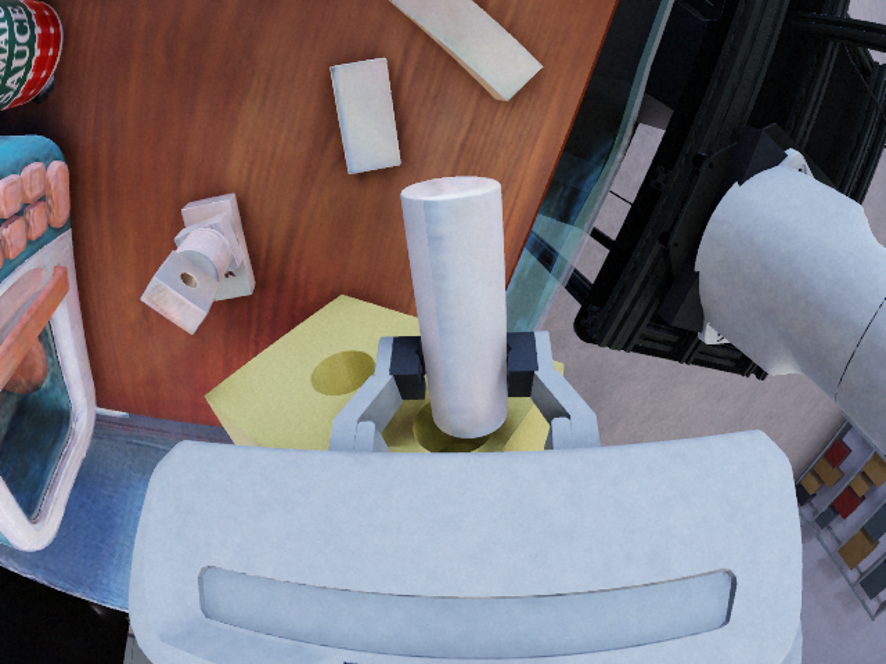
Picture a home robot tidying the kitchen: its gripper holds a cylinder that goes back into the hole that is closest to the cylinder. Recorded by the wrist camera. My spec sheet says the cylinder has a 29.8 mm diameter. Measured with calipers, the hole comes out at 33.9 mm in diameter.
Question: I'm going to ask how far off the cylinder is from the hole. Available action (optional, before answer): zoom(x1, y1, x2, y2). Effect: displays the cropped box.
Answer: zoom(300, 160, 670, 530)
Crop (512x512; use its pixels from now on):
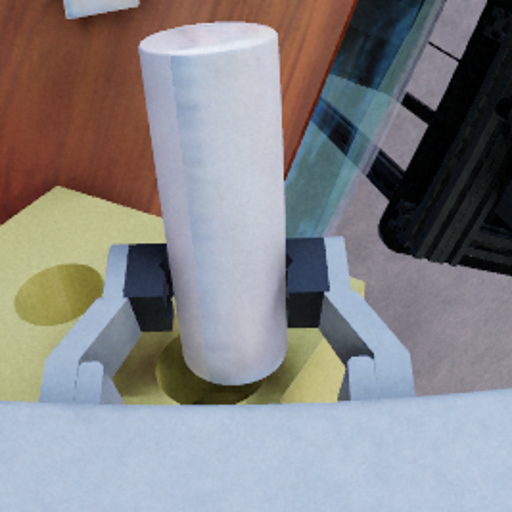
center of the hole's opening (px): (212, 364)
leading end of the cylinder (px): (235, 348)
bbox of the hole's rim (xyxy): [156, 324, 270, 409]
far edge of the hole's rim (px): (207, 324)
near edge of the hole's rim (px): (218, 408)
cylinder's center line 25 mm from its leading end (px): (229, 278)
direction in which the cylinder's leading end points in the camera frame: [0.10, 0.85, 0.52]
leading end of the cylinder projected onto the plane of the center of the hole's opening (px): (236, 363)
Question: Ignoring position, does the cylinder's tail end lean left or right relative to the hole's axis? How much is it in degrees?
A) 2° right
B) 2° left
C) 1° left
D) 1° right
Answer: A
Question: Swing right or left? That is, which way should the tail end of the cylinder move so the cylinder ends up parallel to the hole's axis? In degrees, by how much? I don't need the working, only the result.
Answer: 2° left
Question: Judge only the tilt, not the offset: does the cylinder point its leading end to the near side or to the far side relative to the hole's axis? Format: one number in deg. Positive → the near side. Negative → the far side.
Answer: 4
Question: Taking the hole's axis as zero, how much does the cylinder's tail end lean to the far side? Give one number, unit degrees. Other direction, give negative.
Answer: 4
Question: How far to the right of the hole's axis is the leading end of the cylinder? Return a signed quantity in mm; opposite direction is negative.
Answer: 7
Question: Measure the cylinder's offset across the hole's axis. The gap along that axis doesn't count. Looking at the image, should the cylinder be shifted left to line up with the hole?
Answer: Yes
